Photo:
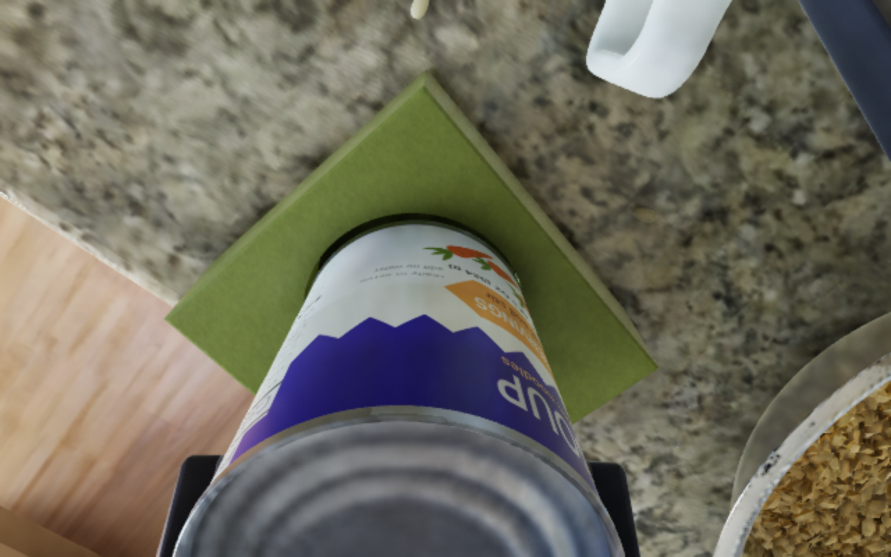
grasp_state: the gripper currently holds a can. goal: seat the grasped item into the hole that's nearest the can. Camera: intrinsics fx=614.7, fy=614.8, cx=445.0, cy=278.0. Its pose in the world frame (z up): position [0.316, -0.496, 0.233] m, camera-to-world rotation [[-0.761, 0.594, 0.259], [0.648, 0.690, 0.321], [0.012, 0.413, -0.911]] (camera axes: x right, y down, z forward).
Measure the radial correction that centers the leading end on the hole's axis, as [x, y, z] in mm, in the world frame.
[0.2, -1.3, 0.0]
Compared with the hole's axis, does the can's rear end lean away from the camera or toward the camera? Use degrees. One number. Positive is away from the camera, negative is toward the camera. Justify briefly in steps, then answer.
If it were straight, the can would be seen about 29° from end-on
It's seen about 24° from end-on
Its rear end leans 29 - 24 = 5° toward the camera, so its leading end points away from the camera
Answer: -5
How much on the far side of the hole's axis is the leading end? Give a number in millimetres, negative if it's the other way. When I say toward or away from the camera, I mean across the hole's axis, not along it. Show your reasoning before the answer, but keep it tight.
Leading end at (416, 328), hole at (414, 318)
Gap along the axis ≈ 5.5 mm
Pushed straight in, it lands at (417, 320)
Its miss has a component of 1.9 px away from the camera
Scale that way ≈ 2.59 px/mm
Offset = 1.9 / 2.59 = 0.7 mm
Answer: 0.7
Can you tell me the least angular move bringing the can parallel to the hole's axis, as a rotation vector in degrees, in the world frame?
[-3, 3, 0]
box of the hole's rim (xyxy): [302, 213, 524, 409]
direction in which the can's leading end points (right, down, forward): [-0.02, -0.34, 0.94]
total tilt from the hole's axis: 5°
